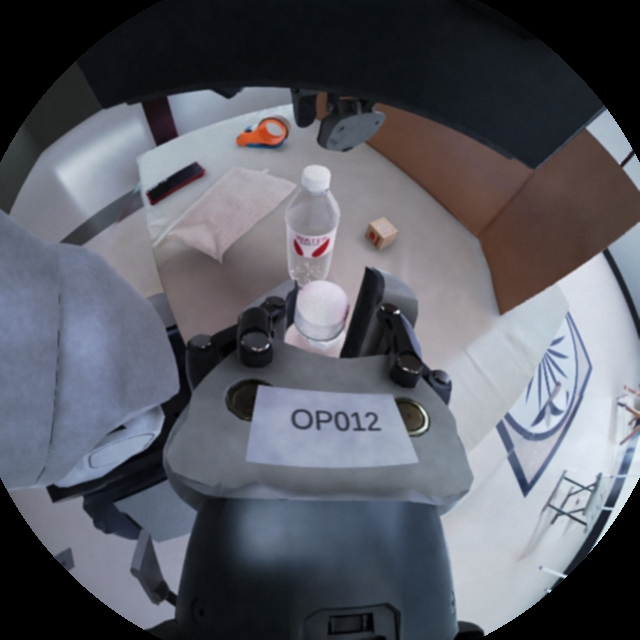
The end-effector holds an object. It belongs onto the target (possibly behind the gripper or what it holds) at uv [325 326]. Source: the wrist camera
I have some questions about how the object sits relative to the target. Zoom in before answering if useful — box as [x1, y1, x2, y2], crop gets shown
[260, 270, 360, 370]
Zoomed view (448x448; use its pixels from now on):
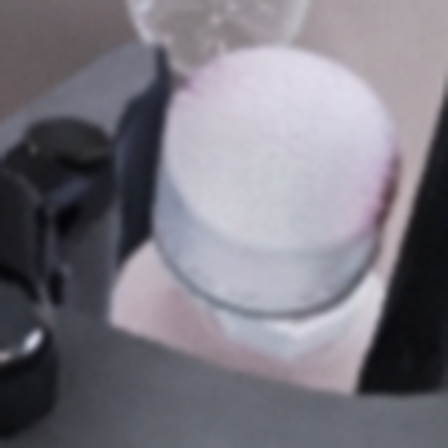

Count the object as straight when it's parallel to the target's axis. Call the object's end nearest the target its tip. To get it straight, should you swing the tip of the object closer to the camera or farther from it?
farther

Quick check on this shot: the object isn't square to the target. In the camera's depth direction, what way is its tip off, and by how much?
Toward the camera, 8°

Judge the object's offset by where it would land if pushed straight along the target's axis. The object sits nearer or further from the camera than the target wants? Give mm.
Nearer, 3 mm.

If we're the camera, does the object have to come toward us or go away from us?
away from us

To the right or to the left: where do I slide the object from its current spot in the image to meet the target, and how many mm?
To the right, 6 mm

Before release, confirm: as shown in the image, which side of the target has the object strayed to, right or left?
Left

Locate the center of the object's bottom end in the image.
[266, 214]

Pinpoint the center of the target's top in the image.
[293, 251]

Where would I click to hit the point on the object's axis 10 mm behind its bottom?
[276, 179]

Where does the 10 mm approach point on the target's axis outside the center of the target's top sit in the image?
[301, 230]

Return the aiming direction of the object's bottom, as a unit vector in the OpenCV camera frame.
[-0.13, 0.46, 0.88]

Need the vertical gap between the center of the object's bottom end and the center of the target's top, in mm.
19

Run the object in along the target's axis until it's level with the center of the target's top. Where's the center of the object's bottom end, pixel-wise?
[255, 255]

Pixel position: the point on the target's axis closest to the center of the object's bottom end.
[309, 209]
